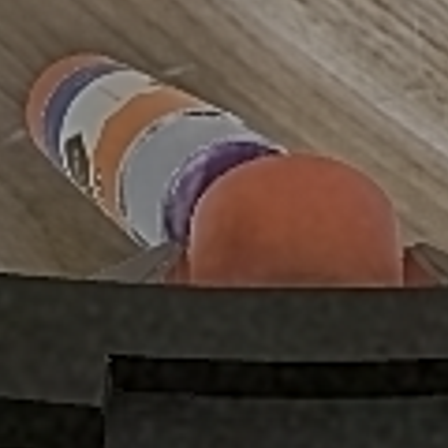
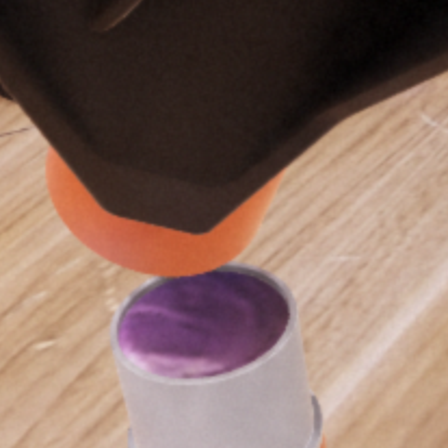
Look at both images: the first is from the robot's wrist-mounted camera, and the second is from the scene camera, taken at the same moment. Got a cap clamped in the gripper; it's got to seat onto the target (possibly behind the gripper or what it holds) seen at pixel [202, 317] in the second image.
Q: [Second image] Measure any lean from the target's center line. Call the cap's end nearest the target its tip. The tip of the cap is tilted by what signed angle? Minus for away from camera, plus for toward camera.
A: -25°
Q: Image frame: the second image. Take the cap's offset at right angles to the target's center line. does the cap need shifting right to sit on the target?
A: yes
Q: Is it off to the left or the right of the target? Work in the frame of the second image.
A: left
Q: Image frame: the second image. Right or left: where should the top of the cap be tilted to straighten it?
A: left
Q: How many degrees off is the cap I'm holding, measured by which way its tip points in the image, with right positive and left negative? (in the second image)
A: -19°
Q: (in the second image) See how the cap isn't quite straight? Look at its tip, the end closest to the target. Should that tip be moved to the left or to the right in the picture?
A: Right
